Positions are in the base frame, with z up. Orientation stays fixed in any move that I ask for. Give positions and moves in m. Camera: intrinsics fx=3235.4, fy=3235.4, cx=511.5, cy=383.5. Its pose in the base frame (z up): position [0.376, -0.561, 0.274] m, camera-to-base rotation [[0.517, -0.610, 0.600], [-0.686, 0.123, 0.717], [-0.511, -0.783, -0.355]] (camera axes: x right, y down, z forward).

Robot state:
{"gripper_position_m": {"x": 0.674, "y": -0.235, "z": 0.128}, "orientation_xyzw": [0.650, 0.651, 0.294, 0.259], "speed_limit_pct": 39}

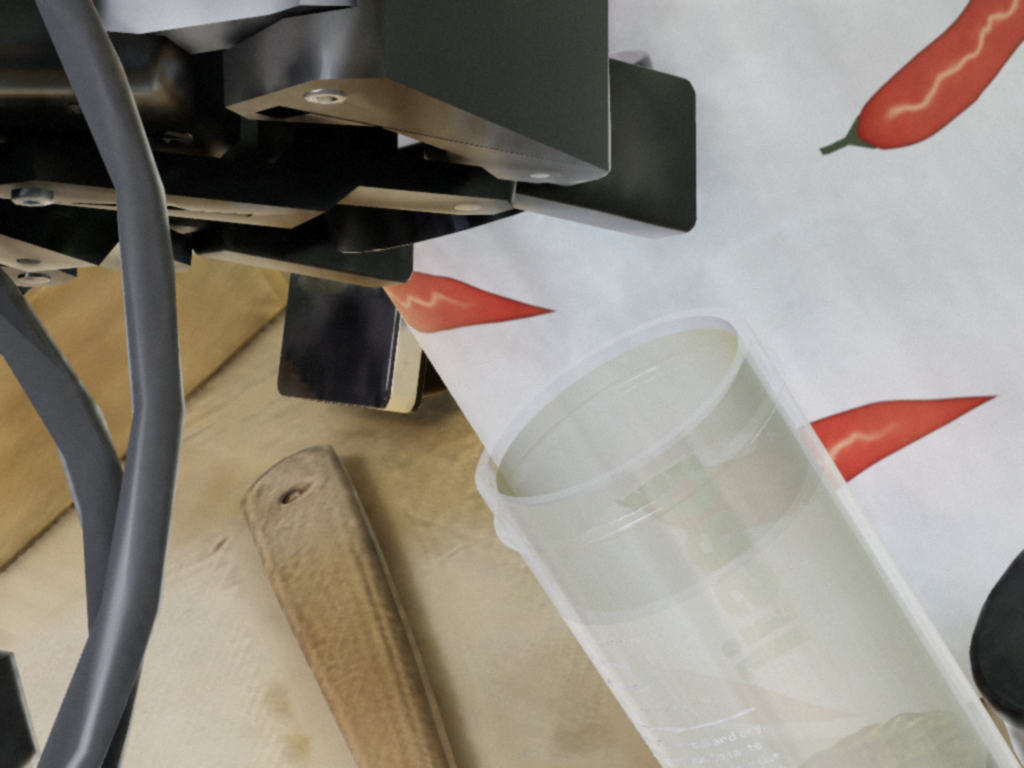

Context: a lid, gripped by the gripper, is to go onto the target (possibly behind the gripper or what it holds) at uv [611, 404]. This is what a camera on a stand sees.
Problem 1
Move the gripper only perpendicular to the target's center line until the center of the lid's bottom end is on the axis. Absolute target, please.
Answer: {"x": 0.670, "y": -0.234, "z": 0.128}

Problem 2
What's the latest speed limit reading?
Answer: 39%

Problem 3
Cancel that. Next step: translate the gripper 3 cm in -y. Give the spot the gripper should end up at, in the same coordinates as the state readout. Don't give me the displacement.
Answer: {"x": 0.674, "y": -0.265, "z": 0.128}
